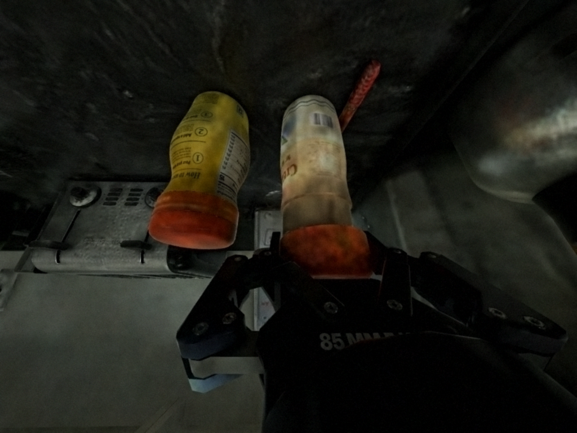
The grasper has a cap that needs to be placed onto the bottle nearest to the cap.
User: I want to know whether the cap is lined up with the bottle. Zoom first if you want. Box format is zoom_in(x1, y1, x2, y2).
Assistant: zoom_in(230, 170, 400, 340)
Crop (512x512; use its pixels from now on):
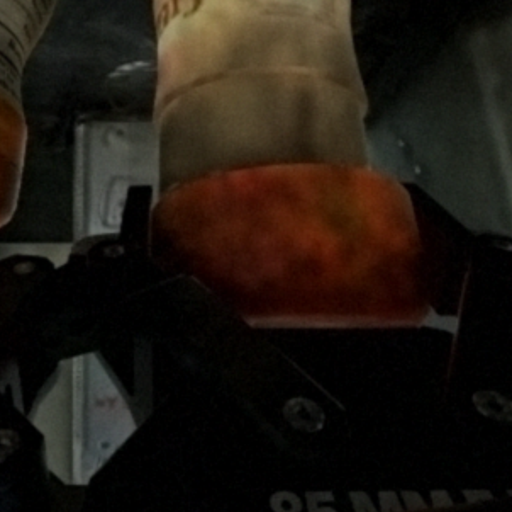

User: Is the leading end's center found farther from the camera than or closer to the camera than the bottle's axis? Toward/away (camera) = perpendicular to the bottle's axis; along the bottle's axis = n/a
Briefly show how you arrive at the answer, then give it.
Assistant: Leading end at (274, 218), bottle at (263, 200)
Gap along the axis ≈ 9.6 mm
Pushed straight on, it lands at (272, 187)
Its miss has a component of 12.9 px closer to the camera
Scale that way ≈ 0.91 px/mm
Offset = 12.9 / 0.91 = 14.2 mm
Final answer: closer

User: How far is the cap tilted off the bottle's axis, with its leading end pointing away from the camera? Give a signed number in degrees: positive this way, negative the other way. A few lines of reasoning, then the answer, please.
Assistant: If it were straight, the cap would be seen about 76° from end-on
It's seen about 70° from end-on
Its tail end leans 76 - 70 = 6° closer to the camera, so its leading end points farther from the camera
Final answer: 6

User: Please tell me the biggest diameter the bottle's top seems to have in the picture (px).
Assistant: 214 px

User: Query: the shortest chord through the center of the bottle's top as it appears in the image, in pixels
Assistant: 60 px

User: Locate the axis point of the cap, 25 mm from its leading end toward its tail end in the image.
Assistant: (284, 304)

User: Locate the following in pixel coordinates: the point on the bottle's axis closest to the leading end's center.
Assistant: (265, 229)
